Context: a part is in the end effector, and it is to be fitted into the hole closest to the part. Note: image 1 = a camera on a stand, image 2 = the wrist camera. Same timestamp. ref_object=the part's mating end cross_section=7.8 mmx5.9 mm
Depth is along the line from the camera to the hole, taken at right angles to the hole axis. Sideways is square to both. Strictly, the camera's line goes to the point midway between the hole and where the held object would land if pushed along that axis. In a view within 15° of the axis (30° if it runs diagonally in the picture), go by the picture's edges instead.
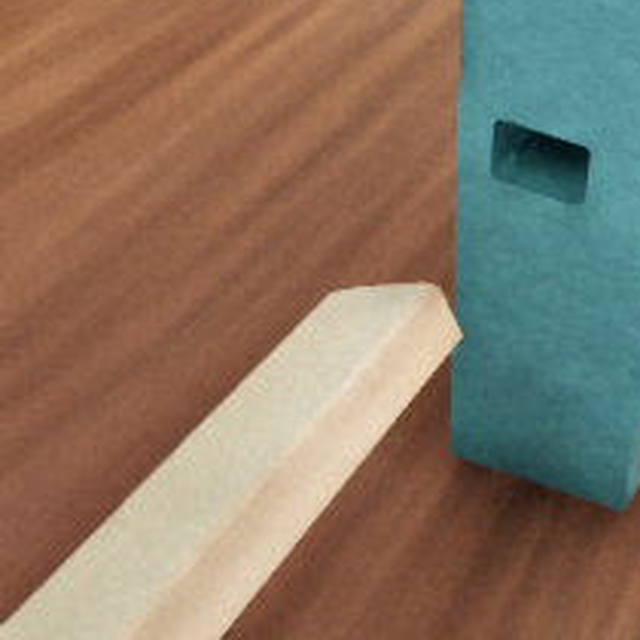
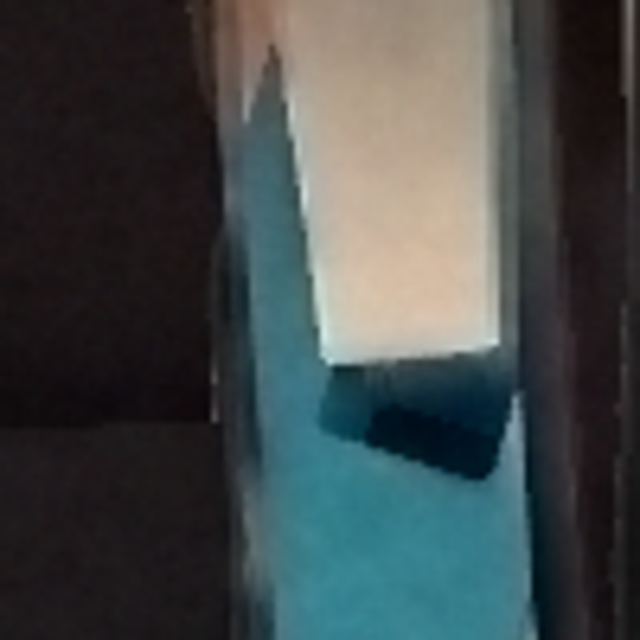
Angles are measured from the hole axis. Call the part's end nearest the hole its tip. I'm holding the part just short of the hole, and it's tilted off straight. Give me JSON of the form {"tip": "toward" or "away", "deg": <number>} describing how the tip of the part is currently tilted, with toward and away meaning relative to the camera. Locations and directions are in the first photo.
{"tip": "toward", "deg": 2}

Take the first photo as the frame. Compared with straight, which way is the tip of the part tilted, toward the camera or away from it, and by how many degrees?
Toward the camera, 2°

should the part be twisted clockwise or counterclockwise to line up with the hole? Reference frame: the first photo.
clockwise
